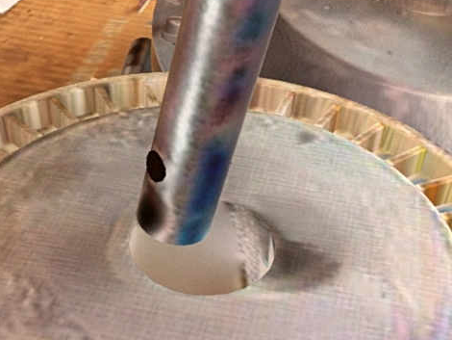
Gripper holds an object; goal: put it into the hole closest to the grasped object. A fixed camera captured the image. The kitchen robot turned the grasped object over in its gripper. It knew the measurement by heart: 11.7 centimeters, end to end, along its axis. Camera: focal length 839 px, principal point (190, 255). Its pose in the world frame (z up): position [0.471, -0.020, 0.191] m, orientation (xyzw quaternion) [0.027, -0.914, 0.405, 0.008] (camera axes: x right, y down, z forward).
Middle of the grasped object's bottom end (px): (172, 221)
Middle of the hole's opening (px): (202, 243)
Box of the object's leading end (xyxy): [135, 196, 209, 247]
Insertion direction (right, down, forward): [-0.04, 0.74, 0.67]
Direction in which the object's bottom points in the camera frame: [-0.22, 0.72, 0.66]
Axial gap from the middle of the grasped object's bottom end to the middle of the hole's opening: 4.2 mm
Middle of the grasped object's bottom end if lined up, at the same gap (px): (203, 226)
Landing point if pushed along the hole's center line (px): (172, 238)

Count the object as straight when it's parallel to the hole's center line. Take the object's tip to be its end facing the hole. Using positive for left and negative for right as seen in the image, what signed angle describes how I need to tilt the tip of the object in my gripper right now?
-11°

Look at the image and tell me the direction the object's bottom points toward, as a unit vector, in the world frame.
[0.18, 0.01, -0.98]

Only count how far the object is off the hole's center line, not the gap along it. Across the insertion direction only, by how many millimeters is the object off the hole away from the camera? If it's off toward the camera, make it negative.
+1.2 mm

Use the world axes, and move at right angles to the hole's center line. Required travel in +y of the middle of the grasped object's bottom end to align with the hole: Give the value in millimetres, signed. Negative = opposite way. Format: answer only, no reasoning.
+1.1

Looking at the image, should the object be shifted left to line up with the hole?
No

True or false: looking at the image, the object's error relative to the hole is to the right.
False
